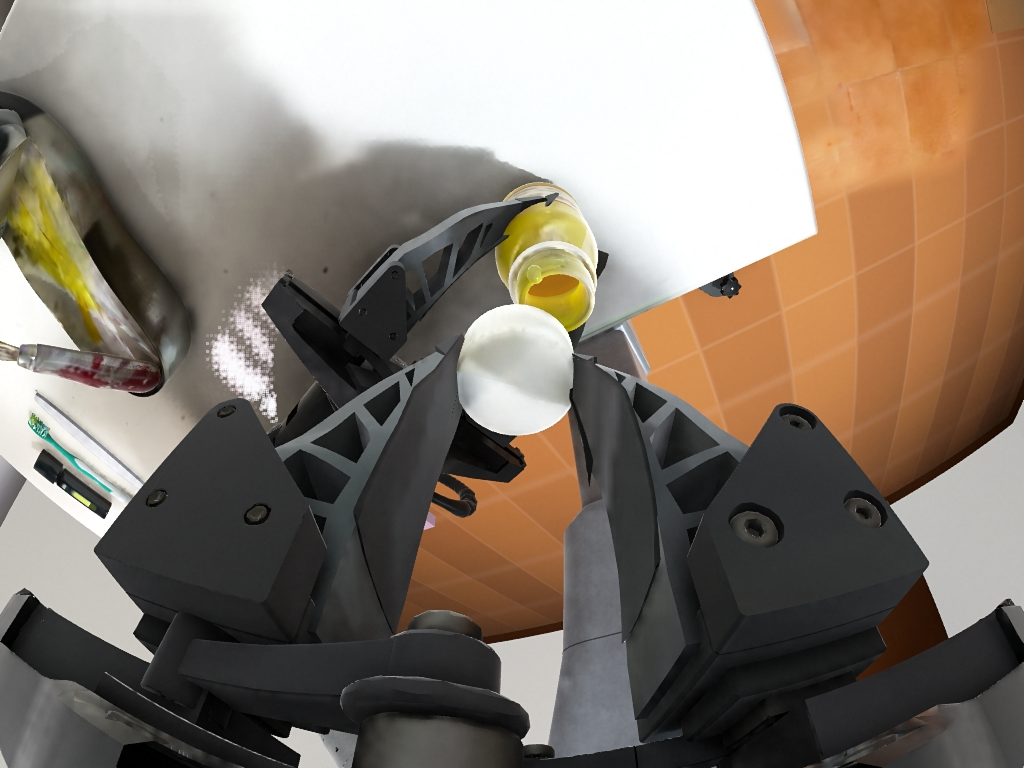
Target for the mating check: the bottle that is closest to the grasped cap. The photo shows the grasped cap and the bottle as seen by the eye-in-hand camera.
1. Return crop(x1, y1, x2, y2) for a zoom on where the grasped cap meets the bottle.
crop(400, 190, 670, 460)
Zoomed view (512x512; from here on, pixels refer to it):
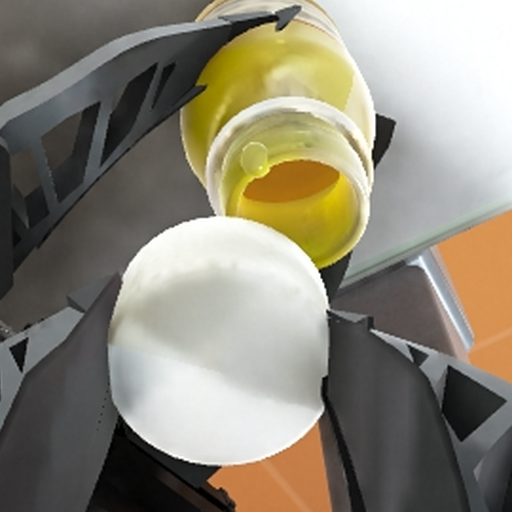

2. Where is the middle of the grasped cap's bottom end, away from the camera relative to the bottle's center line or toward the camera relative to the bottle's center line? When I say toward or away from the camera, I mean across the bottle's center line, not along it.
Toward

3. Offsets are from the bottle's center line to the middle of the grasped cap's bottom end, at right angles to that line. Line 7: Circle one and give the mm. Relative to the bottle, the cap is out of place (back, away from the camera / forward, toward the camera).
Forward, toward the camera, 2.1 mm

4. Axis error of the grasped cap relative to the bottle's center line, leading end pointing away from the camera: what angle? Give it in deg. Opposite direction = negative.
13

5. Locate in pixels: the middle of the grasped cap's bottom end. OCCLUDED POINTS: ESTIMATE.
(221,317)

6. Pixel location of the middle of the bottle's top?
(295,213)

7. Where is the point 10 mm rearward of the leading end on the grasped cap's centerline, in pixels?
(221,348)

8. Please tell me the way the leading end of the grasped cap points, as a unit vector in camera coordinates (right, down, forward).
[0.02, -0.48, 0.87]

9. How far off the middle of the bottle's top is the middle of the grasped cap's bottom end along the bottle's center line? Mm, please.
29.6 mm

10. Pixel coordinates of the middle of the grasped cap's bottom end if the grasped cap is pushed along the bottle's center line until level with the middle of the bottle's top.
(215,213)

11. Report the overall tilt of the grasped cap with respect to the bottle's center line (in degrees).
13
